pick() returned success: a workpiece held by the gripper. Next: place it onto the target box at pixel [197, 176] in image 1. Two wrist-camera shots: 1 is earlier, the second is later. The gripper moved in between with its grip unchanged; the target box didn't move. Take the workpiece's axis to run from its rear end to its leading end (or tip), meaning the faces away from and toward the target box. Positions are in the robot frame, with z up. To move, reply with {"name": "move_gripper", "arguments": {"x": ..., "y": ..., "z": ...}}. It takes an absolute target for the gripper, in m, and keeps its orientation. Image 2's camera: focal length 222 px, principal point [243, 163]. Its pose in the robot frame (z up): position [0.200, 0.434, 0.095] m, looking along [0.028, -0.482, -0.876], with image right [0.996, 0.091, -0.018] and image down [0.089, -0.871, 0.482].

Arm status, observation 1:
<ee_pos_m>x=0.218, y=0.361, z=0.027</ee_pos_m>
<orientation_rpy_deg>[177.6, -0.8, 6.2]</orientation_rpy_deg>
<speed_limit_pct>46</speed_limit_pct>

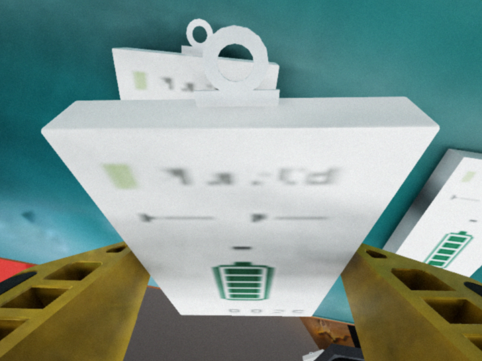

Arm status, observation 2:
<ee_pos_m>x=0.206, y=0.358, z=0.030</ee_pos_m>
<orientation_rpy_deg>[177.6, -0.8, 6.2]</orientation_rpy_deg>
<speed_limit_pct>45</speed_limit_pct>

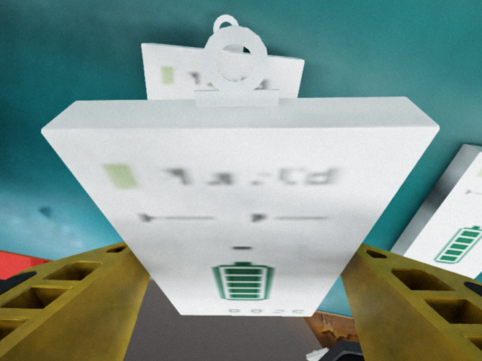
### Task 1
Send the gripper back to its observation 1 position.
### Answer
{"name": "move_gripper", "arguments": {"x": 0.218, "y": 0.361, "z": 0.027}}
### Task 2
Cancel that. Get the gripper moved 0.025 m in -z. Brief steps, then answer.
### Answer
Now at x=0.206, y=0.358, z=0.030
Move by x=0.000, y=0.000, z=-0.025
x: 0.206 + 0.000 = 0.206
y: 0.358 + 0.000 = 0.358
z: 0.030 - 0.025 = 0.005
So: {"name": "move_gripper", "arguments": {"x": 0.206, "y": 0.358, "z": 0.005}}
